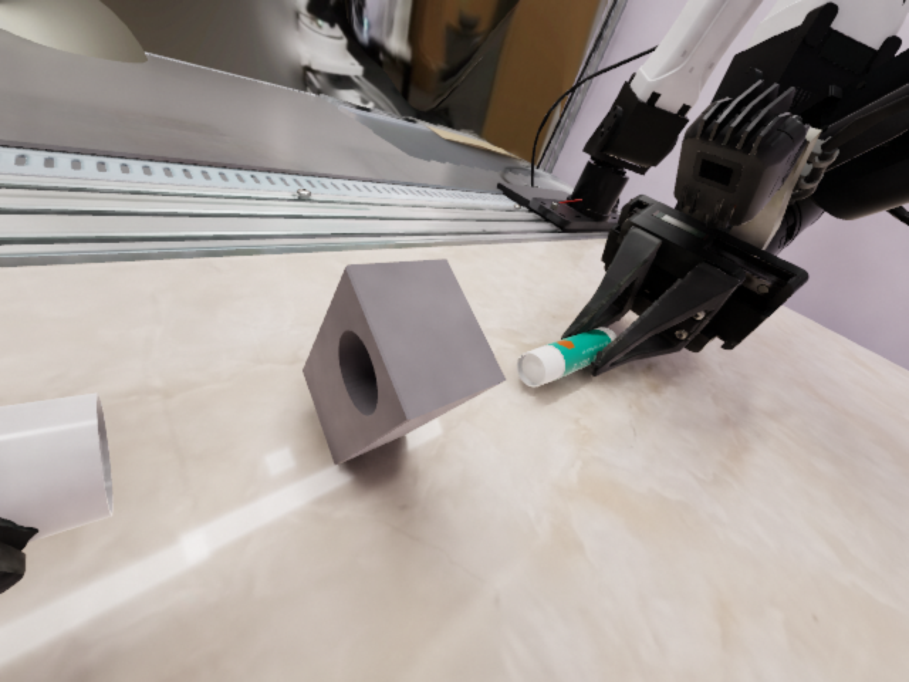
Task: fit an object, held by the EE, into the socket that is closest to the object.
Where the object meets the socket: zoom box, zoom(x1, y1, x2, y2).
zoom(0, 162, 520, 682)
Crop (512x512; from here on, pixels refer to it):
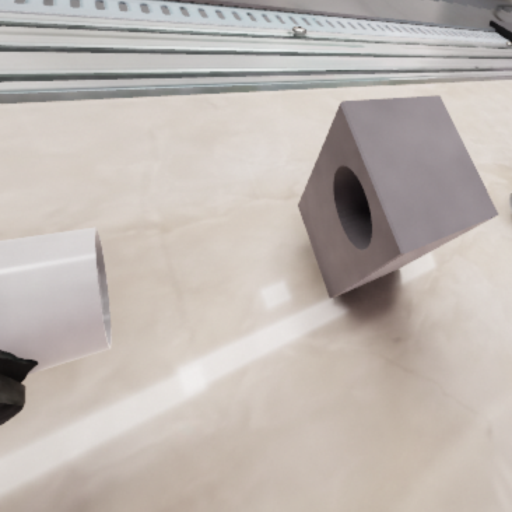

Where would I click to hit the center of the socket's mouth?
(351, 208)

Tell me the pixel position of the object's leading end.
(103, 286)

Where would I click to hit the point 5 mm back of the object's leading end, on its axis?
(55, 297)

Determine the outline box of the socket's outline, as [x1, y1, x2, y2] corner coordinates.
[333, 165, 371, 249]

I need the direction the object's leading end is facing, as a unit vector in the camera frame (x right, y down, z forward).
[0.70, -0.09, 0.71]

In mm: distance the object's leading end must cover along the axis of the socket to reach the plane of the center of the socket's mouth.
42.5 mm

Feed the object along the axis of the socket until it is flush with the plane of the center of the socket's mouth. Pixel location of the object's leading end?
(351, 214)

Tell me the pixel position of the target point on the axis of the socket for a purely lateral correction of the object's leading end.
(100, 277)

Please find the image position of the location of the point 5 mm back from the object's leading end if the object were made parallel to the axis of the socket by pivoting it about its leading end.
(57, 300)

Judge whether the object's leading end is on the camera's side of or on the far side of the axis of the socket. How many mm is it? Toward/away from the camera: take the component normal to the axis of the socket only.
0.7 mm to the far side

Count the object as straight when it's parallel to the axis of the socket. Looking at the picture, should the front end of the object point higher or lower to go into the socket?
higher

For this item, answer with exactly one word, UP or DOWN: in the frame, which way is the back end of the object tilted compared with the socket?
UP

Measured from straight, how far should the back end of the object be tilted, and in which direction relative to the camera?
7°, away from the camera

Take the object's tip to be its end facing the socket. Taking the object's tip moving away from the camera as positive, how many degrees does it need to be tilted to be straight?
-7°
